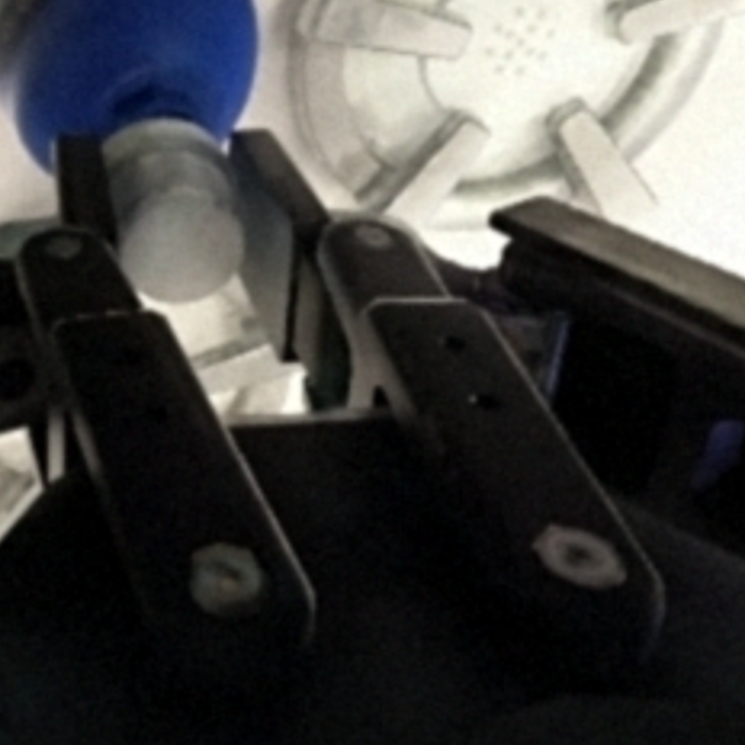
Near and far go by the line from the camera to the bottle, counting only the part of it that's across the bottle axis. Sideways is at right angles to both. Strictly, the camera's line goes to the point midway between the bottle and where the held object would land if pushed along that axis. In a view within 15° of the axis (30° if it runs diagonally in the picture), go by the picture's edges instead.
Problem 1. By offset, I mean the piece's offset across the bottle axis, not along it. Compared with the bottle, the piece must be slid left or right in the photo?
Right
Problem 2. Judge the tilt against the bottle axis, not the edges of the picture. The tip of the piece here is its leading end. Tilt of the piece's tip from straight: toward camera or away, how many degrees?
Away, 6°
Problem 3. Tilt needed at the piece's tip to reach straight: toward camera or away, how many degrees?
Toward, 6°
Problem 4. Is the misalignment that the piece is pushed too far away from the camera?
No
